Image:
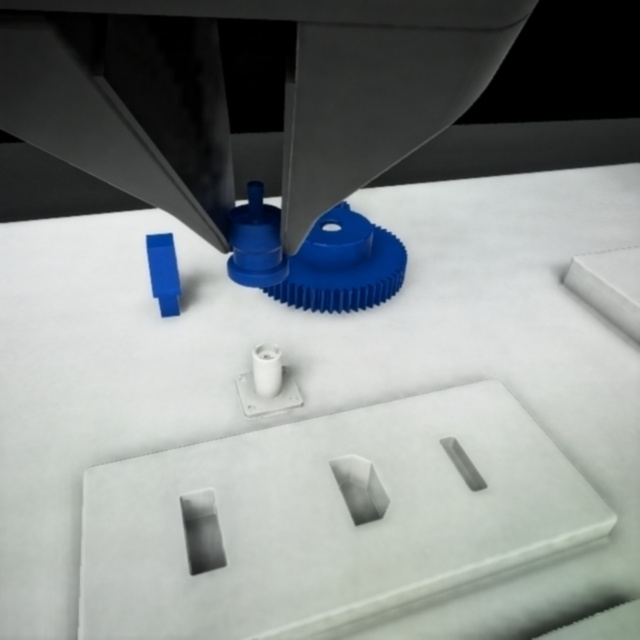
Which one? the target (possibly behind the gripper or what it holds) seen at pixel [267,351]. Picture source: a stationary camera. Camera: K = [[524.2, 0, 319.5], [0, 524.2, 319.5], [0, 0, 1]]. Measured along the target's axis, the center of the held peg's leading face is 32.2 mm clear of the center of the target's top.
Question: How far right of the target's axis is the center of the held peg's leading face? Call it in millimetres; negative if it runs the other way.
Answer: -2
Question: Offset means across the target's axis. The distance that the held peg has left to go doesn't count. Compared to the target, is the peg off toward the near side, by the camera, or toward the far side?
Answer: Toward the near side, 10 mm.
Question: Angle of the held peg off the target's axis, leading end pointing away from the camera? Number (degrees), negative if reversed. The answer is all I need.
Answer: -2
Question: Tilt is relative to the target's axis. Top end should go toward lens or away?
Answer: toward
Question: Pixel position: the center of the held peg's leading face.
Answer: (258, 272)
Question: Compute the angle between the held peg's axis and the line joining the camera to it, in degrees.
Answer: 60
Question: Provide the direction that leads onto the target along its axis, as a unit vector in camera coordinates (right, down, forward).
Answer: [-0.04, 0.80, 0.60]
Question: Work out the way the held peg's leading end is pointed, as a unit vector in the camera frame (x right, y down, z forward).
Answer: [-0.03, 0.82, 0.57]
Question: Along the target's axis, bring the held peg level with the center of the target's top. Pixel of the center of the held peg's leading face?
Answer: (262, 374)
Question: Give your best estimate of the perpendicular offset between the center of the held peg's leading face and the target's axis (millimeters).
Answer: 10
